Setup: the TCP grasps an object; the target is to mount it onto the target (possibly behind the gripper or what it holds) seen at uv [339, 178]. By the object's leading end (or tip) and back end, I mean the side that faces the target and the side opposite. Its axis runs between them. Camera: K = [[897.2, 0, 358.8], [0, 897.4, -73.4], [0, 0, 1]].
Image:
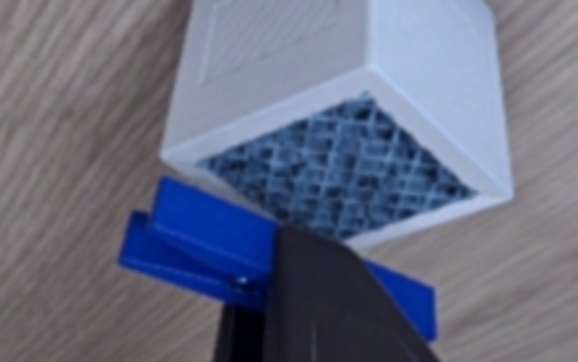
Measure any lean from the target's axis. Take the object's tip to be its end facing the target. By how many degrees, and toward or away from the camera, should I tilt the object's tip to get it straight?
5 degrees, toward the camera.
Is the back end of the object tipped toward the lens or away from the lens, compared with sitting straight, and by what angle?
Toward the lens, 5°
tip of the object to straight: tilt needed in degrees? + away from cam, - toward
-5°
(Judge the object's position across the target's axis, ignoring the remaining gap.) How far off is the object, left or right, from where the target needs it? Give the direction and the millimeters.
6.3 mm left
